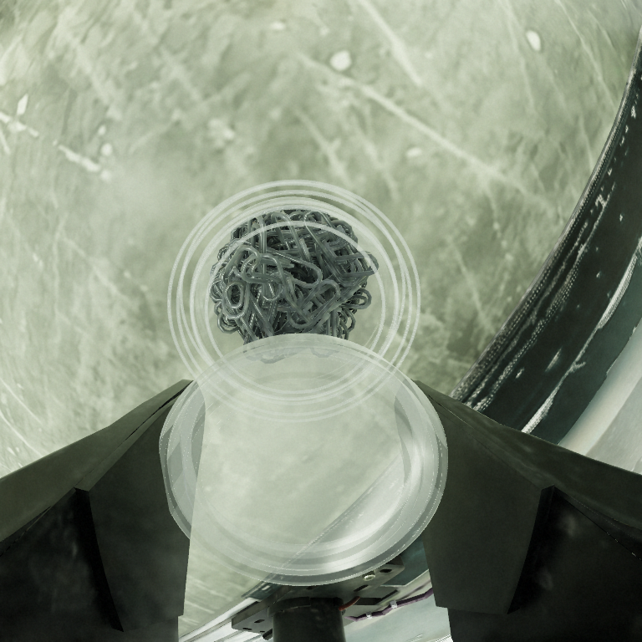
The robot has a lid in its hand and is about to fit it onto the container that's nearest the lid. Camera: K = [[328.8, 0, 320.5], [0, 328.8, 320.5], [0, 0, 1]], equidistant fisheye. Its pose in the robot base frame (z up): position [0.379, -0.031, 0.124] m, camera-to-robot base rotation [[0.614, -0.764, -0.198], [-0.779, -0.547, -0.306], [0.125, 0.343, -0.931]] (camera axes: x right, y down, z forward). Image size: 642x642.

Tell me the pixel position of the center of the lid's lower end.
(302, 463)
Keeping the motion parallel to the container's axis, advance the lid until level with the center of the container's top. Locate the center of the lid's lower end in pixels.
(298, 421)
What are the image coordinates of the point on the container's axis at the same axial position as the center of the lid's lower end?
(301, 344)
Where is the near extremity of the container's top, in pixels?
(285, 204)
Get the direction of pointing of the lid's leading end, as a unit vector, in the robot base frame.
[-0.17, -0.20, -0.96]
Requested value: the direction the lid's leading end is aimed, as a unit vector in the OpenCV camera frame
[-0.07, -0.09, 0.99]
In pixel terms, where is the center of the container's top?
(296, 316)
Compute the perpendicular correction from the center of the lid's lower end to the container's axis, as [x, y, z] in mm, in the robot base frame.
[23.2, 17.6, 0.0]
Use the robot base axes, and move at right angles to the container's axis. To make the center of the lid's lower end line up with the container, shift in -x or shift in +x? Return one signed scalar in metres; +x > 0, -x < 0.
0.0232
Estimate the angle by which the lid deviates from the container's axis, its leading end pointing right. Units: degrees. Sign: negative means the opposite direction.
2
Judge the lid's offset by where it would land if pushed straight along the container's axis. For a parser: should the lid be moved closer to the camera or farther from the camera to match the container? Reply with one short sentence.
It should be moved closer to the camera.
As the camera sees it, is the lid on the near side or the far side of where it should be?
the far side
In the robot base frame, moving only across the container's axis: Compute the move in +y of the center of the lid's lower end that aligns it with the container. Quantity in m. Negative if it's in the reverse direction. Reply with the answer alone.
0.0176
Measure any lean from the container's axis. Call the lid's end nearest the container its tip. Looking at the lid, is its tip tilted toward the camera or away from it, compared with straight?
away
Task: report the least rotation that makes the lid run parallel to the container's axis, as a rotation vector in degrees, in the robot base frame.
[12, -10, 0]
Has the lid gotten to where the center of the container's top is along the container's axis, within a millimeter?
No
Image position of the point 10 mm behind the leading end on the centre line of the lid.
(303, 487)
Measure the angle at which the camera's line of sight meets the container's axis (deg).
19
